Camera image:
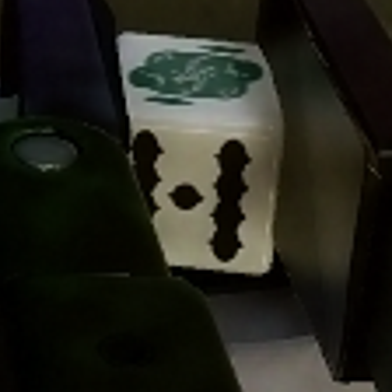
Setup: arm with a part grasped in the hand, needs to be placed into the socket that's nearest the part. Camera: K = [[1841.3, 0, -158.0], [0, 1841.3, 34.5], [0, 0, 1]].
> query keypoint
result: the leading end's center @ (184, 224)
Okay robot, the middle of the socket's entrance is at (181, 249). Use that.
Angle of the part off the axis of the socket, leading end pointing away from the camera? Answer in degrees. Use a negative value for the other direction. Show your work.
Leading end at (184, 224)
10 mm back along its center line: (193, 132)
If it were straight, that would be at (191, 123)
The difference has a component of 6.5 px towards the camera
At about 3.64 px/mm, that's 6.5 / 3.64 = 1.8 mm
Its tail end leans asin(1.8 / 10) = 10° that way, so its leading end points away from the camera
Answer: 10

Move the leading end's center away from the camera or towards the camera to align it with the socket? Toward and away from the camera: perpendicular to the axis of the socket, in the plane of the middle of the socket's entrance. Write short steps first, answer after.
Leading end at (184, 224), socket at (181, 249)
Gap along the axis ≈ 4.6 mm
Pushed straight in, it lands at (181, 268)
Its miss has a component of 19.1 px towards the camera
Scale that way ≈ 4.19 px/mm
Offset = 19.1 / 4.19 = 4.6 mm
Answer: Away

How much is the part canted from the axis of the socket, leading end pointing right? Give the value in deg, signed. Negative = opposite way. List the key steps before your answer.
Leading end at (184, 224)
10 mm back along its center line: (193, 132)
If it were straight, that would be at (191, 123)
The difference has a component of 2.5 px right
At about 11.09 px/mm, that's 2.5 / 11.09 = 0.2 mm
Its tail end leans asin(0.2 / 10) = 1° that way, so its leading end points left
Answer: -1

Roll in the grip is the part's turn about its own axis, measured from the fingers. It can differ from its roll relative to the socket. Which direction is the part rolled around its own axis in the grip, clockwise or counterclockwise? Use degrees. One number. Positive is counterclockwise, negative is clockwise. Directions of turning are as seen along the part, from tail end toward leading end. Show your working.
Across its leading end, its midline runs from (99, 214) to (271, 233)
Square in the fingers, that would run from (100, 223) to (269, 224)
So it's rolled about 11° clockwise
Answer: -11

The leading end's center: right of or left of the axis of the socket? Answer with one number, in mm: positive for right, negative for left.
0.2

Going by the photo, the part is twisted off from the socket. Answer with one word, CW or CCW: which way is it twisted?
CW

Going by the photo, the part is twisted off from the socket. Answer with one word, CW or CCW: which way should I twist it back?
CCW

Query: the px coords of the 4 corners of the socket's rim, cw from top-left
(67, 222), (225, 208), (303, 277), (132, 294)

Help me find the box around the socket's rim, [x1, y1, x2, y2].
[67, 208, 303, 294]

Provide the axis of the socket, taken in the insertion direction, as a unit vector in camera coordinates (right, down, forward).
[-0.01, 0.96, 0.29]
